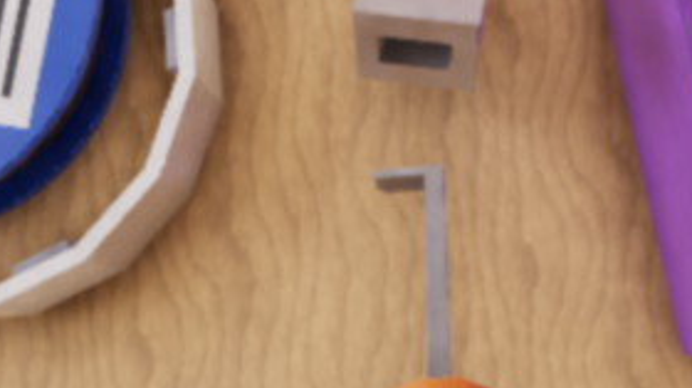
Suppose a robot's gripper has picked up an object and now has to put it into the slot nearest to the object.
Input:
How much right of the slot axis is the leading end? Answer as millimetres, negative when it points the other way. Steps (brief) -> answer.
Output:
Leading end at (409, 174), slot at (414, 53)
Gap along the axis ≈ 32.2 mm
Pushed straight in, it lands at (431, 63)
Its miss has a component of 18.7 px right
Scale that way ≈ 4.54 px/mm
Offset = 18.7 / 4.54 = 4.1 mm
=> 4.1
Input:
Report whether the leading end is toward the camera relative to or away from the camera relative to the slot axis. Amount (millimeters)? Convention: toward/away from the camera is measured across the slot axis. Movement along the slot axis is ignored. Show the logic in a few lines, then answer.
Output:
Leading end at (409, 174), slot at (414, 53)
Gap along the axis ≈ 32.2 mm
Pushed straight in, it lands at (431, 63)
Its miss has a component of 5.7 px away from the camera
Scale that way ≈ 3.45 px/mm
Offset = 5.7 / 3.45 = 1.7 mm
=> Away, 1.7 mm
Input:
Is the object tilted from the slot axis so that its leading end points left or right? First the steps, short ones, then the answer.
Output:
Leading end at (409, 174)
30 mm back along its center line: (410, 300)
If it were straight, that would be at (383, 299)
The difference has a component of 26.0 px right
At about 5.48 px/mm, that's 26.0 / 5.48 = 4.7 mm
Its rear end leans asin(4.7 / 30) = 9° that way, so its leading end points left
=> Left
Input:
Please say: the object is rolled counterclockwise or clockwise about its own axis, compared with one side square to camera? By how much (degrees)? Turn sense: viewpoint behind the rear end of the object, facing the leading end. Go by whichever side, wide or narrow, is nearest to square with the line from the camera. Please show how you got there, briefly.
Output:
Across its leading end, its midline runs from (374, 176) to (443, 172)
Square to the camera, that would run from (374, 174) to (443, 174)
So it's rolled about 5° counterclockwise
=> Counterclockwise, 5 deg
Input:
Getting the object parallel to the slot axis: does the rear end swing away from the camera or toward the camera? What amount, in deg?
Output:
Away, 2 deg
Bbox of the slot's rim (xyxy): [376, 35, 452, 70]
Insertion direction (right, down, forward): [0.13, -0.85, 0.52]
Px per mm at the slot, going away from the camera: 3.5
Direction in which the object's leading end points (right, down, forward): [-0.03, -0.85, 0.52]
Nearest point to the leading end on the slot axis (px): (390, 164)
